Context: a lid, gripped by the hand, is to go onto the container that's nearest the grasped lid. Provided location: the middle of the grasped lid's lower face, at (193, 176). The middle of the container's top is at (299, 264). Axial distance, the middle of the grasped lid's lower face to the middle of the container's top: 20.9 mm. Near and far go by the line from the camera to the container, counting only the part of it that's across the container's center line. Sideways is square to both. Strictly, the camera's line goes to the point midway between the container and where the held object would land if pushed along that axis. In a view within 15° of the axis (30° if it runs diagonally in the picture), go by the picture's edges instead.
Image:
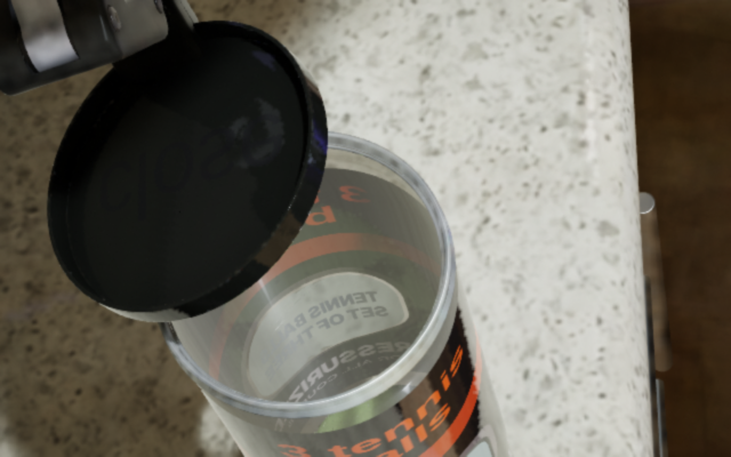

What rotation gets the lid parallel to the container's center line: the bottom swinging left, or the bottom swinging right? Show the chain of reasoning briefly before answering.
Bottom at (193, 176)
10 mm back along its center line: (170, 159)
If it were straight, that would be at (184, 157)
The difference has a component of 12.6 px left
At about 4.17 px/mm, that's 12.6 / 4.17 = 3.0 mm
Its back end leans asin(3.0 / 10) = 17° that way, so its bottom points right
Answer: Left

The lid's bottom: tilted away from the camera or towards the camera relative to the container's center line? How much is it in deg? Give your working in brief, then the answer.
Bottom at (193, 176)
10 mm back along its center line: (170, 159)
If it were straight, that would be at (184, 157)
The difference has a component of 5.9 px away from the camera
At about 3.61 px/mm, that's 5.9 / 3.61 = 1.6 mm
Its back end leans asin(1.6 / 10) = 9° that way, so its bottom points towards the camera
Answer: 9° towards

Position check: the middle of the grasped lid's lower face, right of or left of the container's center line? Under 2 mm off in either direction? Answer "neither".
Left

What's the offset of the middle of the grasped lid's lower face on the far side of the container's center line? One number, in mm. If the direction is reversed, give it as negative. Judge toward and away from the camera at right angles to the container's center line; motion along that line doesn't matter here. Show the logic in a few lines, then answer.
Bottom at (193, 176), container at (299, 264)
Gap along the axis ≈ 20.9 mm
Pushed straight on, it lands at (213, 212)
Its miss has a component of 85.2 px away from the camera
Scale that way ≈ 3.54 px/mm
Offset = 85.2 / 3.54 = 24.1 mm
Answer: 24.1

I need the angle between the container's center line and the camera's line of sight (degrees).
26

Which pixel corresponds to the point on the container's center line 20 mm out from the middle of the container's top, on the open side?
(283, 230)

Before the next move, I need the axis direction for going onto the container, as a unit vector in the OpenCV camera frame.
[0.16, 0.42, 0.90]
